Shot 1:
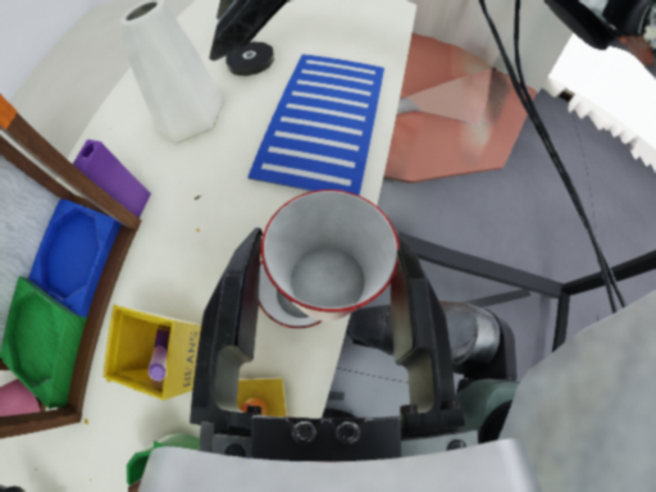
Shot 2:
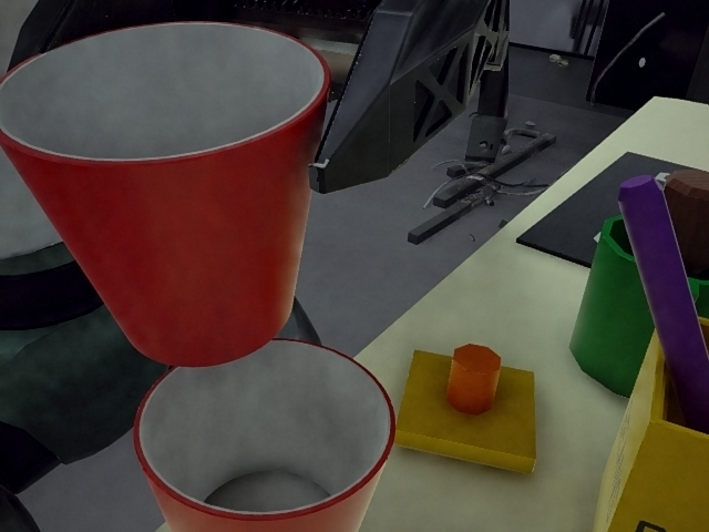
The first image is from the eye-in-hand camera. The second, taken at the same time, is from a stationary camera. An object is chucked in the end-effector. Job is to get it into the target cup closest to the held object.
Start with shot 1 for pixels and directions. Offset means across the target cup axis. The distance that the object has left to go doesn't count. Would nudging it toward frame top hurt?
No
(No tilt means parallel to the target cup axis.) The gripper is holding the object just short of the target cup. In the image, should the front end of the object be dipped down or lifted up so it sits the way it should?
up
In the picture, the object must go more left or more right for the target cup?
More left
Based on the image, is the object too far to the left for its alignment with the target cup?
No
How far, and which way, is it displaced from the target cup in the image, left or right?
17 mm right
